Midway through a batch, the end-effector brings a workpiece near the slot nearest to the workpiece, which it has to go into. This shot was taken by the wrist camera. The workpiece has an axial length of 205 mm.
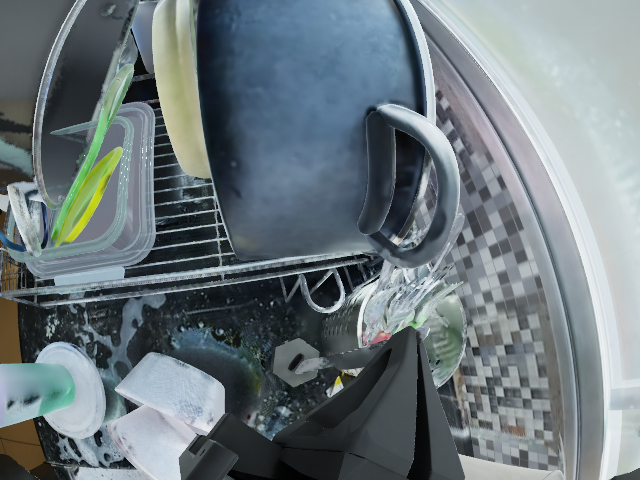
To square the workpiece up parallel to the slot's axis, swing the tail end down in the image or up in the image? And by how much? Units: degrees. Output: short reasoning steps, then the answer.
Leading end at [298, 367]
50 mm back along its center line: [313, 365]
If it were straight, that would be at [308, 373]
The difference has a component of 7.7 px up in the image
At about 1.06 px/mm, that's 7.7 / 1.06 = 7.3 mm
Its tail end leans asin(7.3 / 50) = 8° that way, so its leading end points down in the image
Final answer: down, 8°
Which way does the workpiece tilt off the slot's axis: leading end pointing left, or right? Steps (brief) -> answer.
Leading end at [298, 367]
50 mm back along its center line: [313, 365]
If it were straight, that would be at [308, 373]
The difference has a component of 4.9 px right
At about 1.08 px/mm, that's 4.9 / 1.08 = 4.5 mm
Its tail end leans asin(4.5 / 50) = 5° that way, so its leading end points left
Final answer: left
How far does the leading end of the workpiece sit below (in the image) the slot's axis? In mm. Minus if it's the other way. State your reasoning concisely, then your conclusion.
Leading end at [298, 367], slot at [296, 362]
Gap along the axis ≈ 3.3 mm
Pushed straight in, it lands at [298, 367]
Its miss has a component of 4.7 px down in the image
Scale that way ≈ 0.89 px/mm
Offset = 4.7 / 0.89 = 5.3 mm
Final answer: 5.3
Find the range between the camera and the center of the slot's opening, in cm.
31.4 cm
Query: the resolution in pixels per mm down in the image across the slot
0.9
